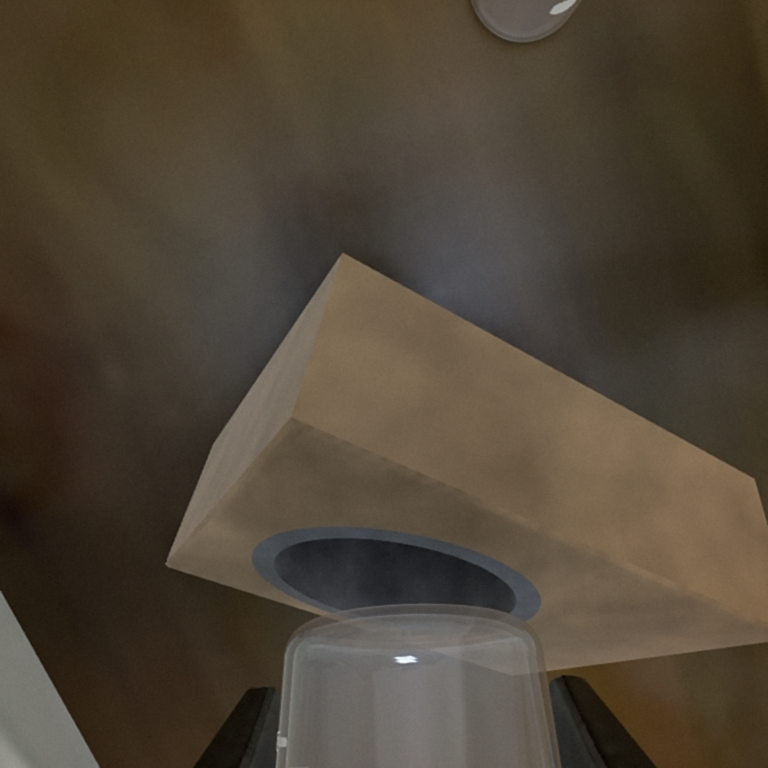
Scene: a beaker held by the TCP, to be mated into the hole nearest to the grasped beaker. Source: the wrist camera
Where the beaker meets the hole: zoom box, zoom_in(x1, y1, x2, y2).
zoom_in(220, 308, 680, 768)
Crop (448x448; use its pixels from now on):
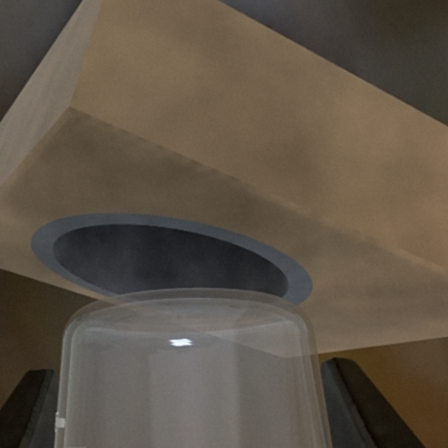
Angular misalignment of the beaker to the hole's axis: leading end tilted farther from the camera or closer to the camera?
closer
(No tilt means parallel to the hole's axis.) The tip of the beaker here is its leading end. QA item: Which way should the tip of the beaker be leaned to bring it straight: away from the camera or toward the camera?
The tip should be leaned 4° away from the camera.
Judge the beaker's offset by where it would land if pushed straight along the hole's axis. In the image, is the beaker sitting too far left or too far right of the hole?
Right
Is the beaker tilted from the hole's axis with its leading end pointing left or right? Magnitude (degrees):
10 degrees left
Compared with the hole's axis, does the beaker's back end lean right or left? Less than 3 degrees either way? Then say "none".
right
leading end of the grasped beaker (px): [186, 309]
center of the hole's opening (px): [167, 273]
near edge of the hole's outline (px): [171, 228]
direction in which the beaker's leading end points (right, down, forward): [-0.02, -0.83, 0.55]
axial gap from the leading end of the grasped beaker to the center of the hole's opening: 6 mm
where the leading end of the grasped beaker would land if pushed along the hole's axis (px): [190, 275]
